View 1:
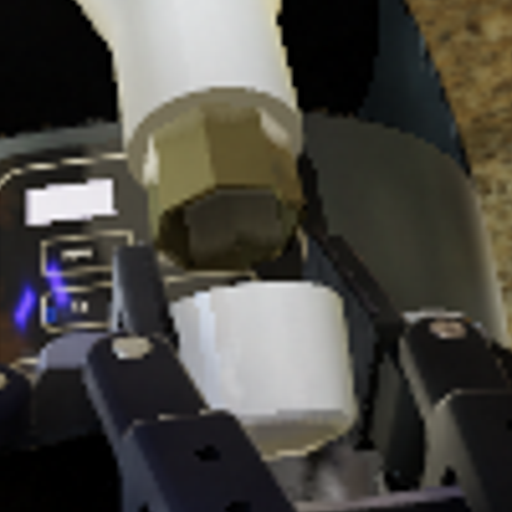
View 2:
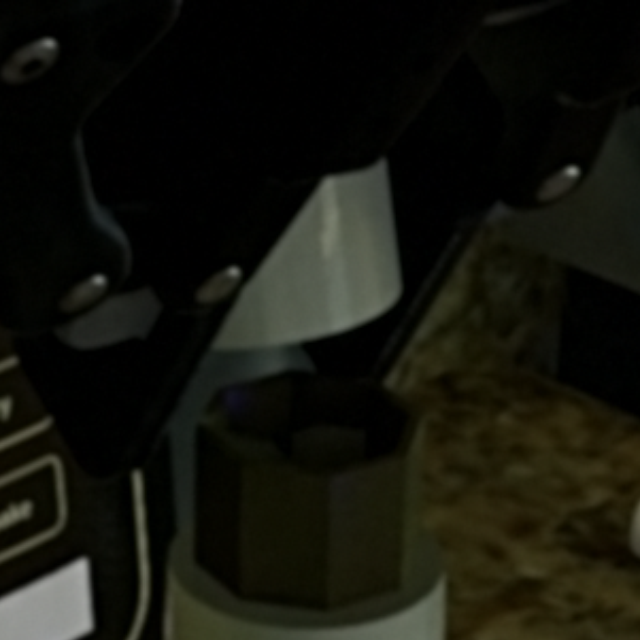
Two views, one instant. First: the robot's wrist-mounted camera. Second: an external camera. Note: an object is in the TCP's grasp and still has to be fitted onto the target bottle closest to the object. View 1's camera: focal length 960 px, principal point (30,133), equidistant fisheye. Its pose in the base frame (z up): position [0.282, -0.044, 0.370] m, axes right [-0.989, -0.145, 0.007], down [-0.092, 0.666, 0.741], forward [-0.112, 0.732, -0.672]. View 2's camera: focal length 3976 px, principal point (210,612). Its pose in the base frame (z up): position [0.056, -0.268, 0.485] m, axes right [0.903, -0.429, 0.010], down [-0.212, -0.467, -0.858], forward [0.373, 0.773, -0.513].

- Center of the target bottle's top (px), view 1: (230,230)
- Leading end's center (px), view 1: (246,318)
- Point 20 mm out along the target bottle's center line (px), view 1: (247,338)
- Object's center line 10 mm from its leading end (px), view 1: (253,378)
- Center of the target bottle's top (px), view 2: (310,422)
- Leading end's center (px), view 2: (259,301)
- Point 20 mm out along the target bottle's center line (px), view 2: (314,256)
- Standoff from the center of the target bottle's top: 12.3 mm
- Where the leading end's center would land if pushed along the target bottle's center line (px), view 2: (258,402)
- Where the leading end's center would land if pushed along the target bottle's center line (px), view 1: (236,255)
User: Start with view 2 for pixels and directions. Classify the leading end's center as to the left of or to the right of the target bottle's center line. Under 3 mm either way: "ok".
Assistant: Left
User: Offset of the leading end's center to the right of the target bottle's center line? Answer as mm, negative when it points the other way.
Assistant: -5.8
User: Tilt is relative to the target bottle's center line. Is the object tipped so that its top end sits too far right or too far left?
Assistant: left
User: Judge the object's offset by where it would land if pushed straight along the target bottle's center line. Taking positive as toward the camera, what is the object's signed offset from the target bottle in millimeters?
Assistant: -4.4 mm
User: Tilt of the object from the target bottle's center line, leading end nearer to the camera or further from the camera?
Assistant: Nearer
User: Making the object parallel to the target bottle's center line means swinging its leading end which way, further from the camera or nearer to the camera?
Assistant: Further
